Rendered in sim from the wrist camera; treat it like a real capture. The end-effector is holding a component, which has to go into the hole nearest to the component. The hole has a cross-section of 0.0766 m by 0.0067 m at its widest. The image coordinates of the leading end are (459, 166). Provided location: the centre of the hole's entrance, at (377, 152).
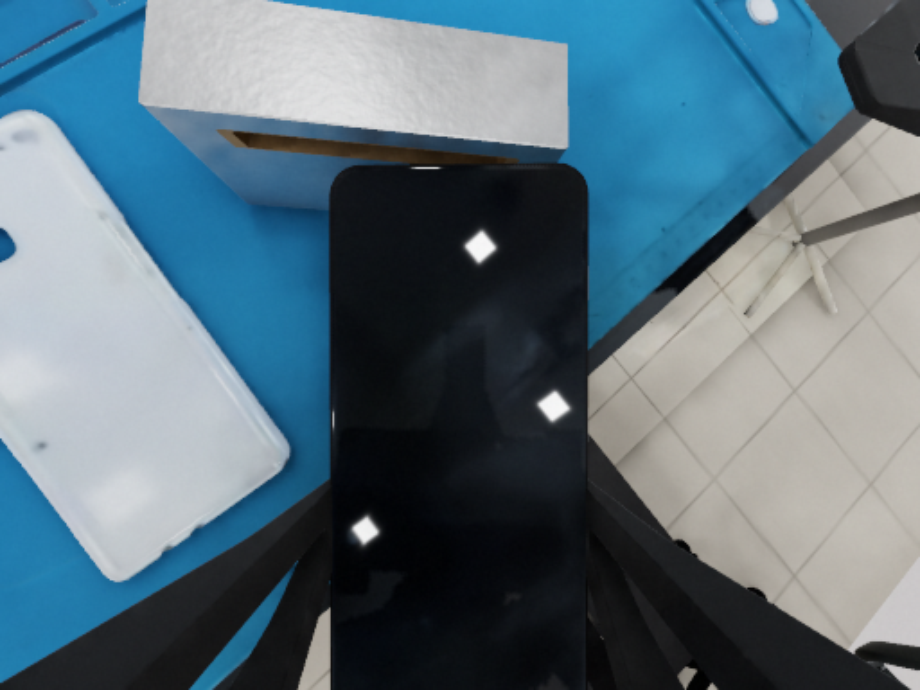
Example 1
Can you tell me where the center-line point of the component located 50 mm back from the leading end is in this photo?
(458, 336)
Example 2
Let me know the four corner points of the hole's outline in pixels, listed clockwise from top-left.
(234, 131), (507, 158), (501, 171), (247, 147)
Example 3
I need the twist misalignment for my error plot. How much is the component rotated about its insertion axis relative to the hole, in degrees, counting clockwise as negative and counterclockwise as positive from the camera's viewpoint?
8.0°
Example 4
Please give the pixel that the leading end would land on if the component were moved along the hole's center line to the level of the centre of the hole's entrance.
(460, 154)
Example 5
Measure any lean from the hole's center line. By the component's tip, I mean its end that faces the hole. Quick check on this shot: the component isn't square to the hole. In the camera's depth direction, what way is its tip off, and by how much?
Toward the camera, 4.2°
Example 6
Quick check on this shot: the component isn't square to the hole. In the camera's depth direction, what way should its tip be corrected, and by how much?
Away from the camera, 4.2°
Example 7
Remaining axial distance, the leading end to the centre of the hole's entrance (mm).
4 mm
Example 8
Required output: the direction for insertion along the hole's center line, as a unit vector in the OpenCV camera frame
[0.02, -1.00, 0.07]
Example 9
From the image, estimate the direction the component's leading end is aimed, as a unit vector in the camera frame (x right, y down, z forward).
[0.01, -1.00, -0.01]
